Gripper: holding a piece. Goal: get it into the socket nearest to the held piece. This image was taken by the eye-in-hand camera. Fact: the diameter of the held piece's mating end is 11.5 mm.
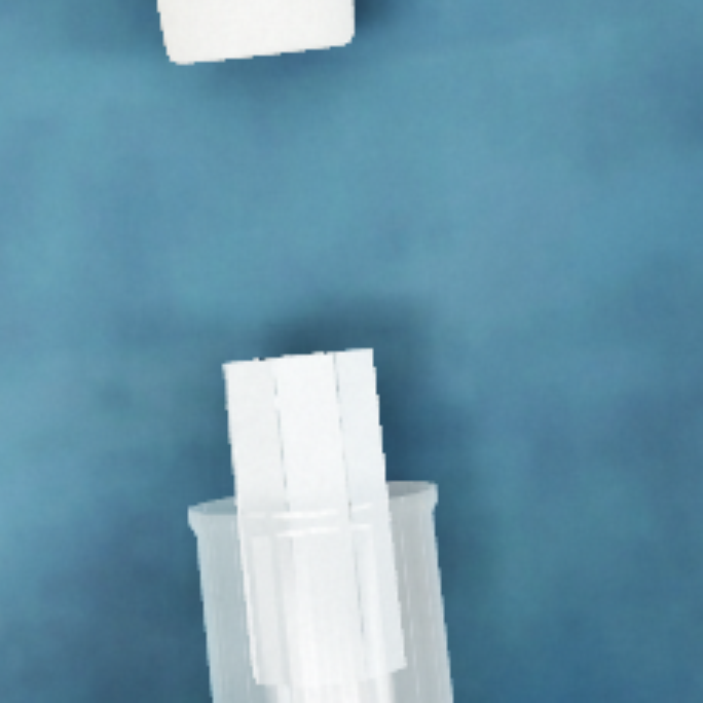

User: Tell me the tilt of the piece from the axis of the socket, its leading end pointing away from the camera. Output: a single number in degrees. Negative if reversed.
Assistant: 10

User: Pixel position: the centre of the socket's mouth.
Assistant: [261, 53]

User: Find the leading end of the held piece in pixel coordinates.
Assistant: [296, 356]

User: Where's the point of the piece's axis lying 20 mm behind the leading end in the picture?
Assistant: [322, 612]

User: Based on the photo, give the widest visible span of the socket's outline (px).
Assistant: 163 px

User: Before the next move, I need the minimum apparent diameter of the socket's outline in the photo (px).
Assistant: 3 px

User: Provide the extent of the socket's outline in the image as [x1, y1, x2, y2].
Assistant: [180, 43, 342, 62]

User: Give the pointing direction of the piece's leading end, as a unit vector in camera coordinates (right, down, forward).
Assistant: [-0.10, -0.99, 0.11]

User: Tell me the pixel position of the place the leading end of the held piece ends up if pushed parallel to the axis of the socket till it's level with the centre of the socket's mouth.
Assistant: [261, 53]

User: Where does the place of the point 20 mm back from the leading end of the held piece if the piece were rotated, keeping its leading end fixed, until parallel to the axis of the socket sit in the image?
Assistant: [324, 602]
